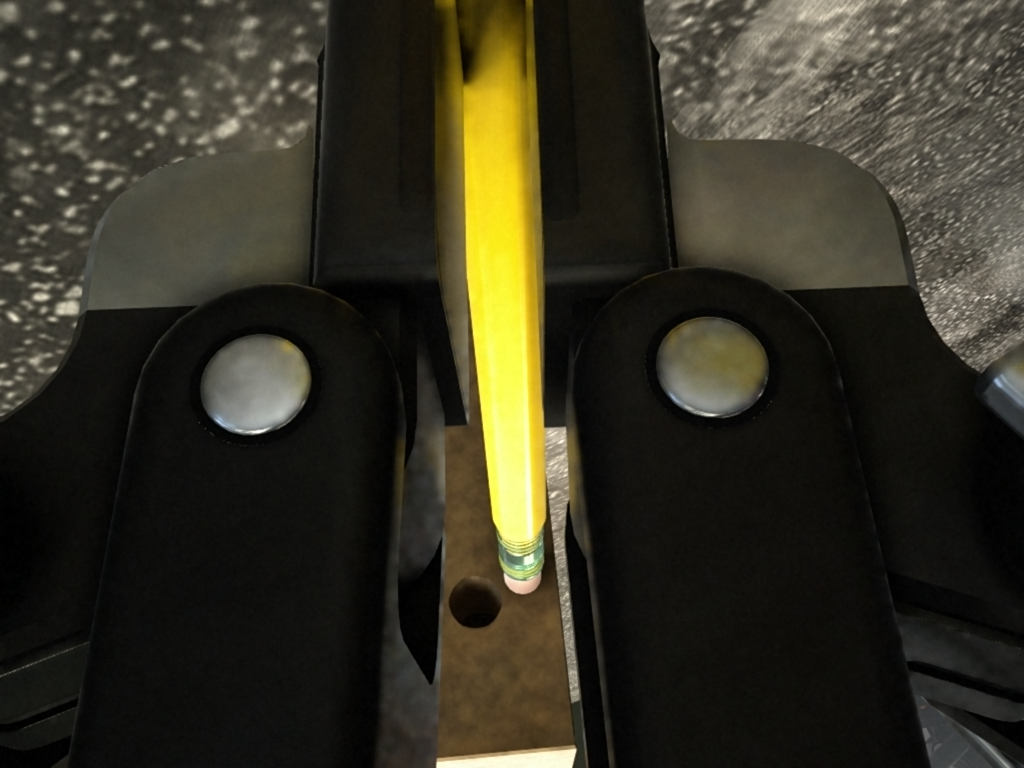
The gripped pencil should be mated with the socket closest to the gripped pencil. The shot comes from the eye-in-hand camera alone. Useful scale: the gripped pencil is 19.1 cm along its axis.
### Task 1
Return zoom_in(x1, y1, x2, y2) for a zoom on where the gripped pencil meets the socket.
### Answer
zoom_in(410, 470, 670, 730)
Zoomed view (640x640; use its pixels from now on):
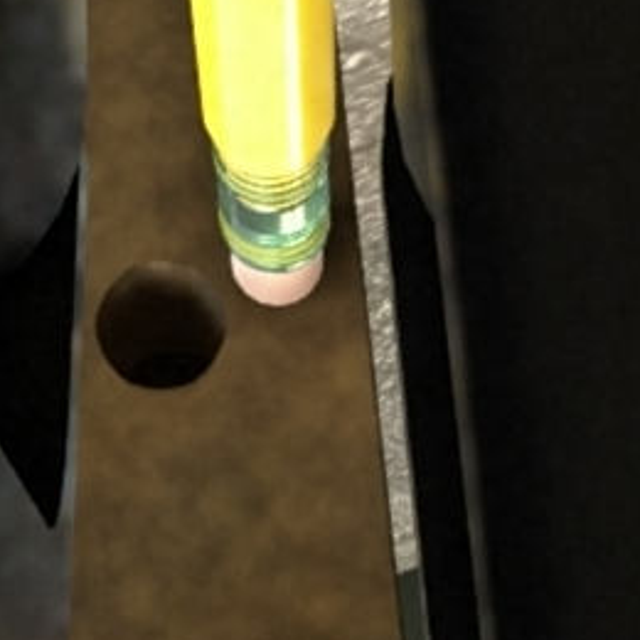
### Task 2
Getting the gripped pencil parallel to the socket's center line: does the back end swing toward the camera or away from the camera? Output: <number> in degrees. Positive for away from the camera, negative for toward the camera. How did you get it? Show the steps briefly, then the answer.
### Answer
If it were straight, the gripped pencil would be seen about 16° from end-on
It's seen about 21° from end-on
Its back end leans 21 - 16 = 5° away from the camera, so its leading end points toward the camera
Answer: -5
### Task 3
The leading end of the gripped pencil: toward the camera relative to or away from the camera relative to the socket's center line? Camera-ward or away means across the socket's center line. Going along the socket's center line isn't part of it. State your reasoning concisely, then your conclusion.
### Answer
Leading end at (277,265), socket at (160,324)
Gap along the axis ≈ 1.5 mm
Pushed straight in, it lands at (277,271)
Its miss has a component of 41.0 px away from the camera
Scale that way ≈ 14.09 px/mm
Offset = 41.0 / 14.09 = 2.9 mm
Answer: away
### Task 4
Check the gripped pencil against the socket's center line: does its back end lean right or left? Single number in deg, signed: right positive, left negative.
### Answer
0
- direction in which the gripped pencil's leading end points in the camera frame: [0.03, 0.52, 0.85]
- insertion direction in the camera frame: [0.02, 0.45, 0.89]
